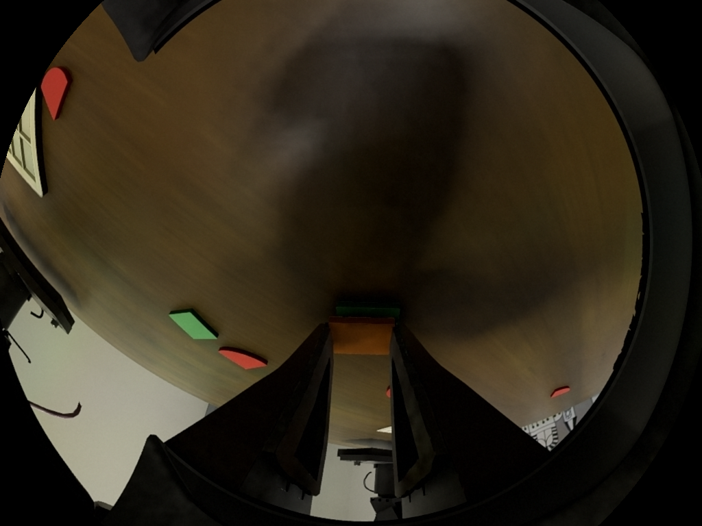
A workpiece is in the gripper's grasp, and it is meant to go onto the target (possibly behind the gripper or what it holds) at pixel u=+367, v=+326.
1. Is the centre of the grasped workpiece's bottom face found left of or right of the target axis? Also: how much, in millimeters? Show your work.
Leading end at (361, 334), target at (367, 326)
Gap along the axis ≈ 3.2 mm
Pushed straight on, it lands at (362, 327)
Its miss has a component of 5.7 px left
Scale that way ≈ 2.38 px/mm
Offset = 5.7 / 2.38 = 2.4 mm
So: 2.4 mm left
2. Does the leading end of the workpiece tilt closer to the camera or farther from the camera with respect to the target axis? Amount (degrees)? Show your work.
If it were straight, the workpiece would be seen about 57° from end-on
It's seen about 59° from end-on
Its tail end leans 59 - 57 = 2° farther from the camera, so its leading end points closer to the camera
So: 2° closer
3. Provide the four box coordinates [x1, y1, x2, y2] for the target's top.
[335, 307, 400, 342]
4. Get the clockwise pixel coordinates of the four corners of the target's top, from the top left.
(335, 307), (400, 308), (394, 342), (340, 340)
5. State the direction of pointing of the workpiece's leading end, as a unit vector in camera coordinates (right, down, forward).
[0.06, -0.67, 0.74]
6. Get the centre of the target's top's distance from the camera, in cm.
10.5 cm
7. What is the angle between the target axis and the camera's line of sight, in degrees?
56
